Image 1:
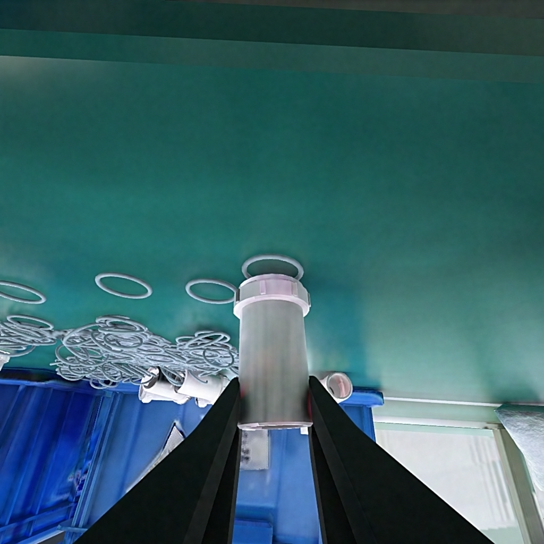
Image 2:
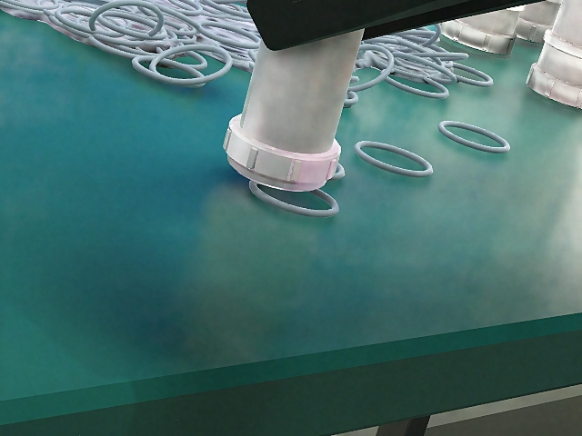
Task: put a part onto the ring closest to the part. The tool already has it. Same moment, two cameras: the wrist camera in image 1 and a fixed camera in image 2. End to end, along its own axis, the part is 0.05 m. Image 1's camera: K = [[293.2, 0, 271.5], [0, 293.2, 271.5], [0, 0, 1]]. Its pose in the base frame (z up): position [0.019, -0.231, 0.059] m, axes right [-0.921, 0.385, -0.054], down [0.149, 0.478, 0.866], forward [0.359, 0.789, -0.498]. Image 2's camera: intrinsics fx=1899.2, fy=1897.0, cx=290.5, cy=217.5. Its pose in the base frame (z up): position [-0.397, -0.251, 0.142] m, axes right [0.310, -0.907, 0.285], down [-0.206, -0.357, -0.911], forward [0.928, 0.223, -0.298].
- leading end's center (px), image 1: (270,289)
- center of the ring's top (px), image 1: (272,273)
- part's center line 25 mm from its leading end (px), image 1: (272,349)
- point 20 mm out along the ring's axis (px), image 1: (269,321)
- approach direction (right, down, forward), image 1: [0.05, -0.87, 0.50]
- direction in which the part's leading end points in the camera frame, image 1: [-0.03, -0.86, 0.51]
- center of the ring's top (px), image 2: (295,193)
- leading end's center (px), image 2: (276,170)
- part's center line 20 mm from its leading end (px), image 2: (294,100)
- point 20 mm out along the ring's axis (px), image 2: (317,121)
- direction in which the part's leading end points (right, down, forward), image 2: [-0.24, 0.90, 0.37]
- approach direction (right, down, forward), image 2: [-0.29, 0.91, 0.30]
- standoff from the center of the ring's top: 3 mm
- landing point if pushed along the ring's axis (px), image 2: (273,180)
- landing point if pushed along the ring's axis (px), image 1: (271,283)
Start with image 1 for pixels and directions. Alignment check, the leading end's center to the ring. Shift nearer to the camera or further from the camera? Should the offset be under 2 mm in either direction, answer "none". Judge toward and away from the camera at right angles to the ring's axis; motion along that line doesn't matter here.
nearer
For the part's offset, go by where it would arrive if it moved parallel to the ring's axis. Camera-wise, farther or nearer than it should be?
Farther
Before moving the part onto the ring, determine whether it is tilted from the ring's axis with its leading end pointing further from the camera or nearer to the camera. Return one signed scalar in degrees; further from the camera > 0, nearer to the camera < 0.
+1
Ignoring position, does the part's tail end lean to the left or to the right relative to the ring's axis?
right
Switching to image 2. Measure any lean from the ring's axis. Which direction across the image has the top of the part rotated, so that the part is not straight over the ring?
Left
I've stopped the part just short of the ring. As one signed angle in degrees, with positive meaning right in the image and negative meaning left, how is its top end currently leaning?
-2°
